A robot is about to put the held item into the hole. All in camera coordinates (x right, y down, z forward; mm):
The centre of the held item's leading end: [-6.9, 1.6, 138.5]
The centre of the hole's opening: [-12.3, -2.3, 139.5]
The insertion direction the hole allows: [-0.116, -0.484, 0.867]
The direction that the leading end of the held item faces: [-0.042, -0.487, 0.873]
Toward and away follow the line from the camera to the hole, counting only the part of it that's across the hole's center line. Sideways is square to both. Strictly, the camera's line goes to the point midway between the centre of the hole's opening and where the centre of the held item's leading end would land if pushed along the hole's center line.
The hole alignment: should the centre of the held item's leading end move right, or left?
Left
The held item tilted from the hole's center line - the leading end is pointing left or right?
Right
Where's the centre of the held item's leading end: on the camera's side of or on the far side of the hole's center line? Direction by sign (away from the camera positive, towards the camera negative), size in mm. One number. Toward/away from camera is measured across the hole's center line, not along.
3
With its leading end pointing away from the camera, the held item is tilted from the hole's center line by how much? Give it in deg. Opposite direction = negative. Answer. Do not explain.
0
